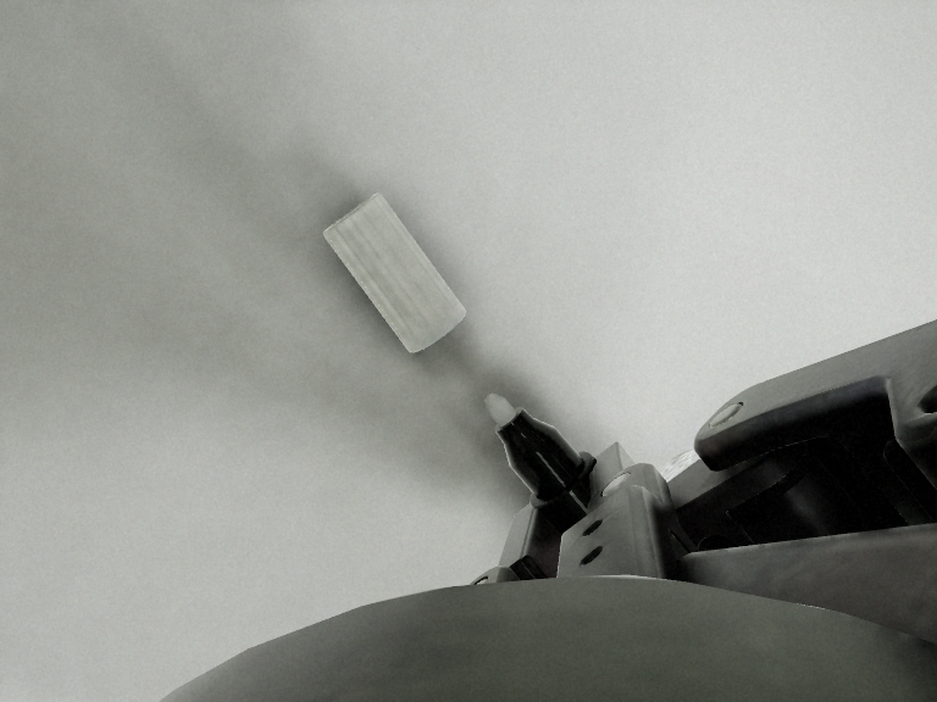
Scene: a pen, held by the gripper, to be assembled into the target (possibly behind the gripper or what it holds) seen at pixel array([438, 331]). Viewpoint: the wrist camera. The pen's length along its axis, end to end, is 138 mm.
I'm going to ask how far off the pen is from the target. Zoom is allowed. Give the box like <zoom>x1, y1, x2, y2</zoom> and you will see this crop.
<zoom>380, 240, 660, 520</zoom>
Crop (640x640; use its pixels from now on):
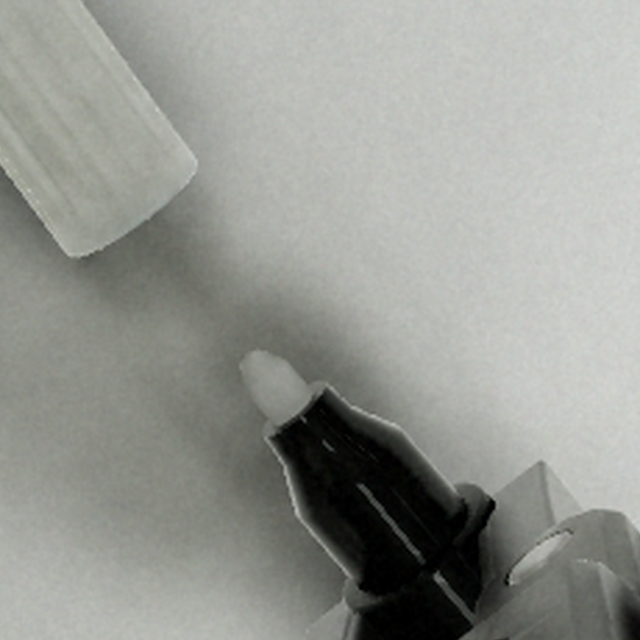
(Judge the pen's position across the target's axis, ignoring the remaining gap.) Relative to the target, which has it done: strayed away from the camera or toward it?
toward
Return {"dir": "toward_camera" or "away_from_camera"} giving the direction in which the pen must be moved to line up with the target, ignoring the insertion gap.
{"dir": "away_from_camera"}
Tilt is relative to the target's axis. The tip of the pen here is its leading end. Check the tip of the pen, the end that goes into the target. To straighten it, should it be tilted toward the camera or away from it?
Toward the camera
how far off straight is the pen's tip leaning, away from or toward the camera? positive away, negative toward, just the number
+3°
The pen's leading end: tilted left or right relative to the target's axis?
left
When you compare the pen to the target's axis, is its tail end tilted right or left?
right
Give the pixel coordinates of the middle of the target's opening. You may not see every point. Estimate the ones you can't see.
[133, 209]
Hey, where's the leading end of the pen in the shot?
[245, 353]
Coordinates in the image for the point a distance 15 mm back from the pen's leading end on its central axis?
[364, 489]
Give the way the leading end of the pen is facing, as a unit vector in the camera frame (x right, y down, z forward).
[-0.64, -0.74, -0.18]
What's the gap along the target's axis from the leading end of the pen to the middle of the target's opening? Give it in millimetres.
12.8 mm
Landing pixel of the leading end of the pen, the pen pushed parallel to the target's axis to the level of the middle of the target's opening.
[153, 226]
